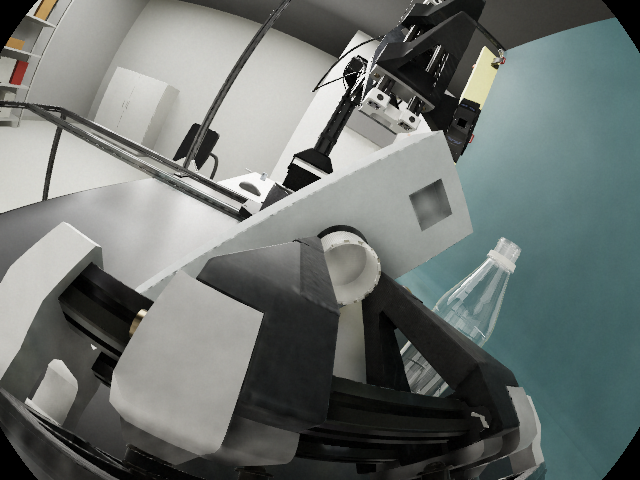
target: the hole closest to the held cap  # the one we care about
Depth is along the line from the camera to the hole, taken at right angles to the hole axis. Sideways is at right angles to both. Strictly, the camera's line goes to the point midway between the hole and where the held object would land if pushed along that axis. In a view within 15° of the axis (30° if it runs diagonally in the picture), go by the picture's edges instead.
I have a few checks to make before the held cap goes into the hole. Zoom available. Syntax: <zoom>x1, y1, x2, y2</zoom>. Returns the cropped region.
<zoom>280, 210, 390, 320</zoom>
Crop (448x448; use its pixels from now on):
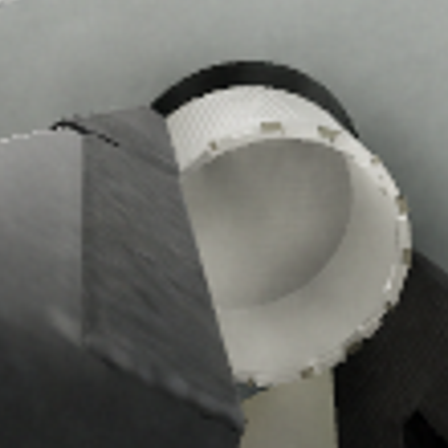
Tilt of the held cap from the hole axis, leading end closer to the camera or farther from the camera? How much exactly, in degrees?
0°
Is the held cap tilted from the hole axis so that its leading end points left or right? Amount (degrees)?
Left, 1°
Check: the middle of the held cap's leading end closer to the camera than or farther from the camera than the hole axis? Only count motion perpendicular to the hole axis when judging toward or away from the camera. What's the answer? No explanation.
Farther
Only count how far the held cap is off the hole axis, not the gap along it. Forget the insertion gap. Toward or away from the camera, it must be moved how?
Toward the camera
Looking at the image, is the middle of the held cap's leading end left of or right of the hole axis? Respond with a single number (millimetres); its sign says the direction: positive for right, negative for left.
-1
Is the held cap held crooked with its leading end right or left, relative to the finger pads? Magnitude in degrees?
Left, 2°
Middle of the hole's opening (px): [243, 182]
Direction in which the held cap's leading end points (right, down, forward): [-0.13, -0.29, 0.95]
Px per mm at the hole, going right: 8.1
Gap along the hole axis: 3 mm
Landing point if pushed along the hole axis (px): [237, 193]
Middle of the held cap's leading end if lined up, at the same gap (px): [247, 189]
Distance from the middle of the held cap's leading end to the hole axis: 2 mm
